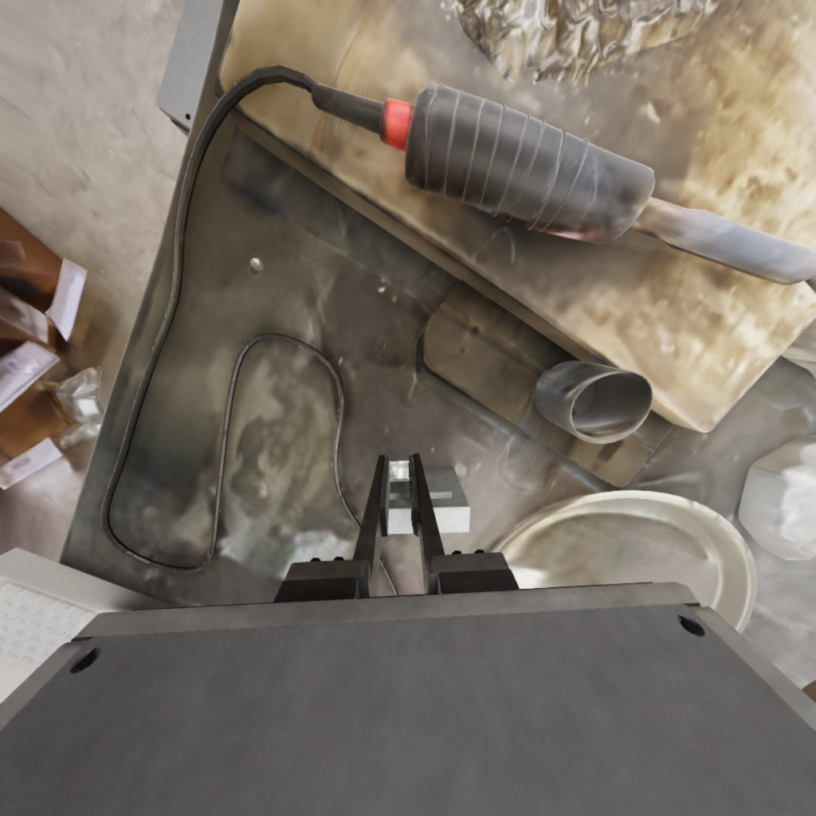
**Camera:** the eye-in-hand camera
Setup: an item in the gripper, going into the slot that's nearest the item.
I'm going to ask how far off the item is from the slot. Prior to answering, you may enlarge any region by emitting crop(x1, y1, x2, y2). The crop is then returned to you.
crop(350, 450, 450, 550)
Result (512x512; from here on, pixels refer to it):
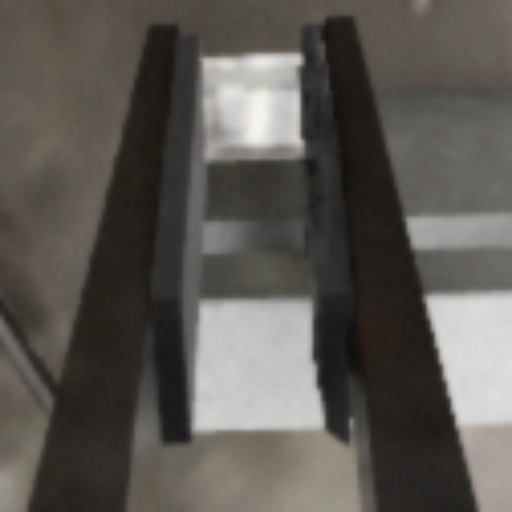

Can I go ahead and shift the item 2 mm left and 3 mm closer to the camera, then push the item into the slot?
Not yet. That move goes the wrong way. Tilt the item's back end 20° closer to the camera, pivoting on its leading end. Move the item 2 mm left and 3 mm farther from the camera. Then slide it straight in.

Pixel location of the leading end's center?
(256, 156)

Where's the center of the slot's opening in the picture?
(245, 236)

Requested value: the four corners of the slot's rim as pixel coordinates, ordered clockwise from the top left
(180, 222), (312, 219), (313, 251), (175, 254)

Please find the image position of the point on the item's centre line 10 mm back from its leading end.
(253, 79)

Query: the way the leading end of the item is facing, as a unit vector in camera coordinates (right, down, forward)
[0.04, 0.99, -0.11]

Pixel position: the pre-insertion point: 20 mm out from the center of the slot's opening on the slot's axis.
(240, 103)

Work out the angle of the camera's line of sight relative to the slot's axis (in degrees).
56

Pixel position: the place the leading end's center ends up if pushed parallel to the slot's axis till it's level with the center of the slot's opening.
(259, 250)

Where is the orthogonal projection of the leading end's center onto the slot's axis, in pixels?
(242, 144)
